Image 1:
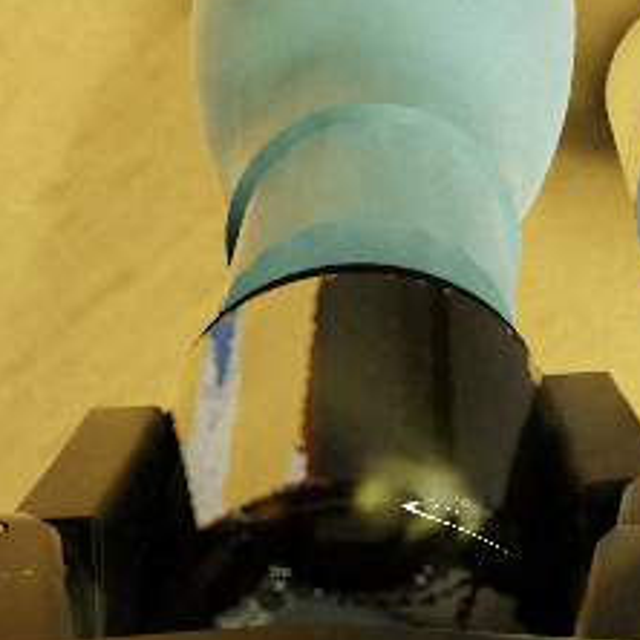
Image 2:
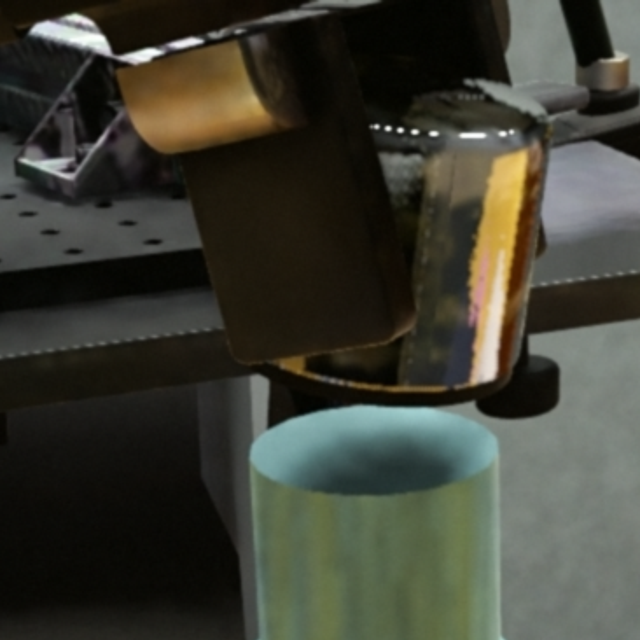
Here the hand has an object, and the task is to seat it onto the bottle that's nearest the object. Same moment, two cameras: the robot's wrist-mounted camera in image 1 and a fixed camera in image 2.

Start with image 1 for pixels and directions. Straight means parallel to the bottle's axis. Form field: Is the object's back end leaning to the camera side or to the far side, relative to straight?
The back end leans 7.4° to the far side.

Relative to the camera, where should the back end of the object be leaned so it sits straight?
Toward the camera

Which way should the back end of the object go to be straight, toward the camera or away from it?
Toward the camera, by 7.4°.
